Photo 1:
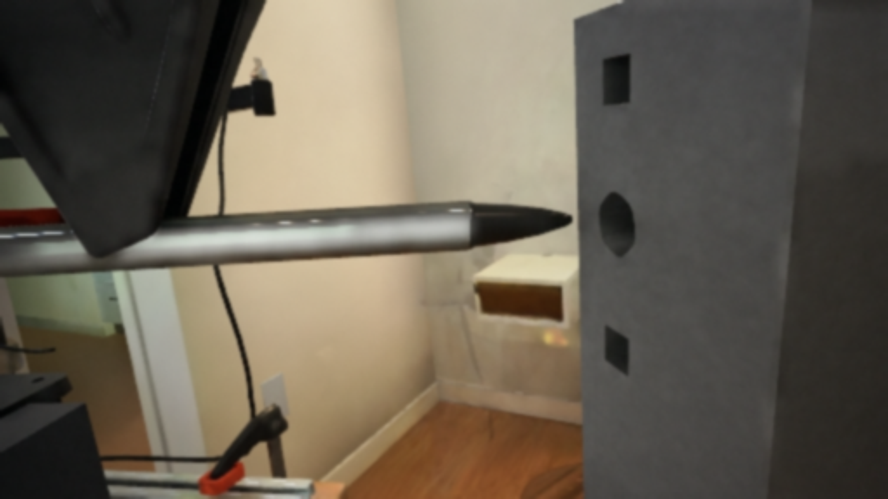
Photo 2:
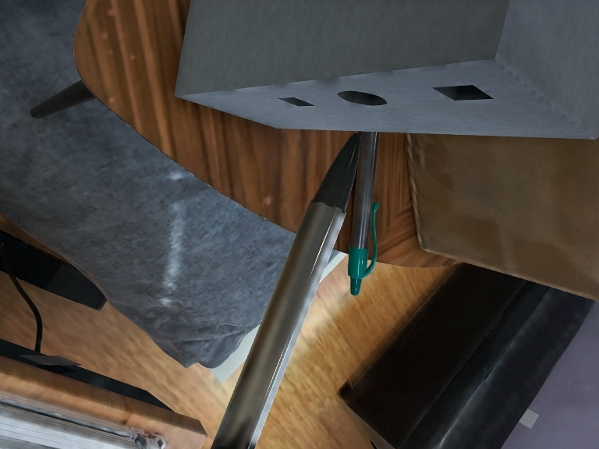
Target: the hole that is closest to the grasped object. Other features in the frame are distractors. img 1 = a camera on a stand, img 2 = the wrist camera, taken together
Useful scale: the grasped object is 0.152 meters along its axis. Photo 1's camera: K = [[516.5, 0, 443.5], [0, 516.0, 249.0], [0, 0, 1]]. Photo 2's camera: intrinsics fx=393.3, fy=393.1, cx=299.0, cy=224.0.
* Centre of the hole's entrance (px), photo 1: x=616, y=224
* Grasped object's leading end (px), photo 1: x=571, y=219
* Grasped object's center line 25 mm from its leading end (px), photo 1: x=436, y=226
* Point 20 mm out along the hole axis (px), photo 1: x=518, y=240
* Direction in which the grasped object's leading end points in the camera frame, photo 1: [1.00, -0.05, 0.02]
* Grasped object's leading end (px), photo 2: x=356, y=134
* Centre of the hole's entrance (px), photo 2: x=361, y=98
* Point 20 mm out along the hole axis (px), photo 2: x=343, y=181
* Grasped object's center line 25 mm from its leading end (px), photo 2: x=318, y=233
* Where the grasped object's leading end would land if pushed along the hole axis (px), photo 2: x=365, y=96
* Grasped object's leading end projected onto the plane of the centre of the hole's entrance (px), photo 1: x=612, y=213
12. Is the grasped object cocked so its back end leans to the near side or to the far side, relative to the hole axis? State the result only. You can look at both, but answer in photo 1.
Far side
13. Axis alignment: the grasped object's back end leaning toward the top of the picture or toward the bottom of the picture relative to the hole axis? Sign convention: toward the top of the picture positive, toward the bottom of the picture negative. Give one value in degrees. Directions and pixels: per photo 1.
6
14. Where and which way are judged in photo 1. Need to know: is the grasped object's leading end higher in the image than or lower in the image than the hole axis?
Higher
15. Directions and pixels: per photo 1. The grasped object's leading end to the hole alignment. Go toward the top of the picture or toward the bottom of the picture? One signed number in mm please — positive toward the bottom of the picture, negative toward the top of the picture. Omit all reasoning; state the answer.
2
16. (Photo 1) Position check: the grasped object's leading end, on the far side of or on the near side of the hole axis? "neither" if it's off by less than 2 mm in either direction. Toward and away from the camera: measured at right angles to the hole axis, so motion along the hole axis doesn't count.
neither
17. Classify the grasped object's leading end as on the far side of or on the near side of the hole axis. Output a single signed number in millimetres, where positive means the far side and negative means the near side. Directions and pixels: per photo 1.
1
